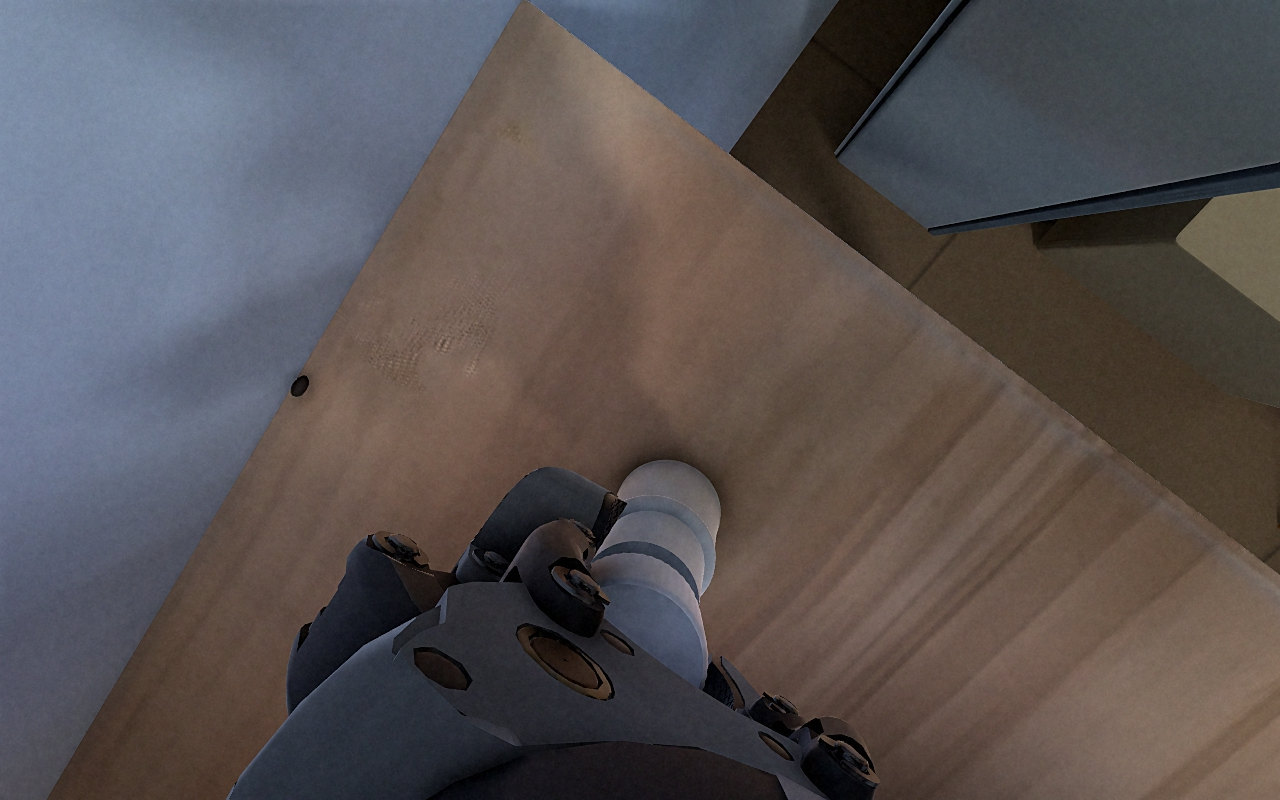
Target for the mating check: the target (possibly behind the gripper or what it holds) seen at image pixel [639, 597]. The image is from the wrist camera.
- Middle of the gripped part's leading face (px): (629, 624)
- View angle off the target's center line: 29.0°
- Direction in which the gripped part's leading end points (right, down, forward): [0.02, -0.01, 1.00]
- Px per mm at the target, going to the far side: 3.4
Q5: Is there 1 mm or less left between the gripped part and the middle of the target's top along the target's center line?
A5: No
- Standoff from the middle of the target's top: 10.5 mm
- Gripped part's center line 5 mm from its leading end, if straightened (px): (625, 635)
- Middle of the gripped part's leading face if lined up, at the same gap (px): (632, 617)
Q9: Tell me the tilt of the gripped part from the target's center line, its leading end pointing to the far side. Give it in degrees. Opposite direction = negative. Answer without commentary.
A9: 12.7
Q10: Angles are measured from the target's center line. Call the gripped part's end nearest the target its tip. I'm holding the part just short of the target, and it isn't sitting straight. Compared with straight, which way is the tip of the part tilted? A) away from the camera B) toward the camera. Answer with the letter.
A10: A
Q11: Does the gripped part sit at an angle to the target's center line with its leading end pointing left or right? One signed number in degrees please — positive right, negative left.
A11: -3.9
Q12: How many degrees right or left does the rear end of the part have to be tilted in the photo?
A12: 3.9° left.
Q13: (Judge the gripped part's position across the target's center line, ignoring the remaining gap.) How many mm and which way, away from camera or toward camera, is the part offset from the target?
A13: 2.2 mm away from the camera.
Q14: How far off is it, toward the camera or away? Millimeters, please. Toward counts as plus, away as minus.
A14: -2.2 mm
